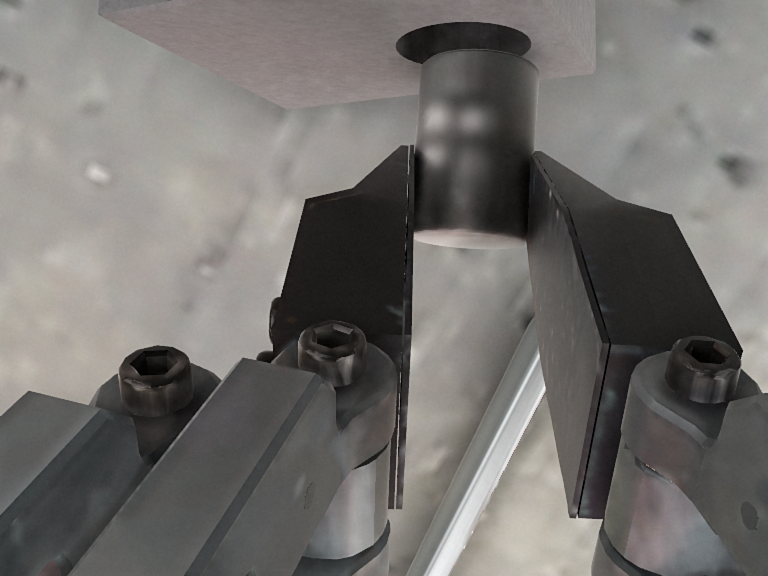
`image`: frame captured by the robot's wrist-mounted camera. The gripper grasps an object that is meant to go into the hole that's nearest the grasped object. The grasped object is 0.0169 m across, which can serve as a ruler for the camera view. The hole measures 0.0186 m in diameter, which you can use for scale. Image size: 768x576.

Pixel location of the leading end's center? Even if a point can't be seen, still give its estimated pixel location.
(480, 68)
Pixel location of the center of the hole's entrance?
(463, 46)
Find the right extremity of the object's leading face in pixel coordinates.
(539, 70)
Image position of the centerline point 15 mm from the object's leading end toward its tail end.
(472, 170)
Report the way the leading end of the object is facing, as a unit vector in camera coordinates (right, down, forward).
[0.08, -0.99, 0.08]
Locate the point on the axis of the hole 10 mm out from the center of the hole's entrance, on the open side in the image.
(462, 117)
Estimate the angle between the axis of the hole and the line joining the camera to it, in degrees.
71
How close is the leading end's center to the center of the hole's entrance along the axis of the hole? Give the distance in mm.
1.2 mm
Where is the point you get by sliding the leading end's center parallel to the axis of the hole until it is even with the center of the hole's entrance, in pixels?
(480, 59)
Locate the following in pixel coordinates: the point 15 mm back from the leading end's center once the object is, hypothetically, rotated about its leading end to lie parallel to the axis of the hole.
(479, 170)
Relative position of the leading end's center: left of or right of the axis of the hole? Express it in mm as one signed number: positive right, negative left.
2.4
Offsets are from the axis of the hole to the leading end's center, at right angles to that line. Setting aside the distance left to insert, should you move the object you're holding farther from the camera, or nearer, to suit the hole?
Nearer
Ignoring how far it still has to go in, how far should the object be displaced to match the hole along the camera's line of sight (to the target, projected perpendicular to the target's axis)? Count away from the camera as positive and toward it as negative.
-5.6 mm
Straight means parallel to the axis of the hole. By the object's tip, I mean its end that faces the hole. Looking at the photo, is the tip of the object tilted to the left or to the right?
To the right.
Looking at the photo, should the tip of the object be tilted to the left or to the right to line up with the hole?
To the left.
